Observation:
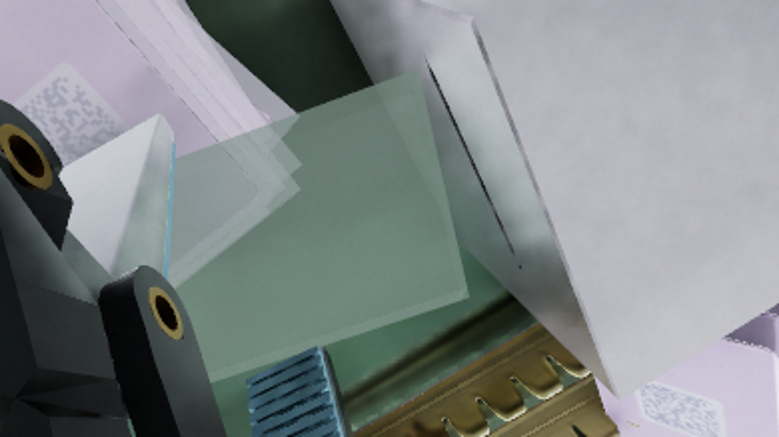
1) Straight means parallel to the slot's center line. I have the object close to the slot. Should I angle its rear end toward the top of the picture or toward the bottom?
Bottom

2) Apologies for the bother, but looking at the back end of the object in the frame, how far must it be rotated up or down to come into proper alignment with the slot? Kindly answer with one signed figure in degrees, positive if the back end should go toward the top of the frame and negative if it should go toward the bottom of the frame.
-15°

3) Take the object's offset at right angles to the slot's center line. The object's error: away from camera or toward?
Away from the camera.
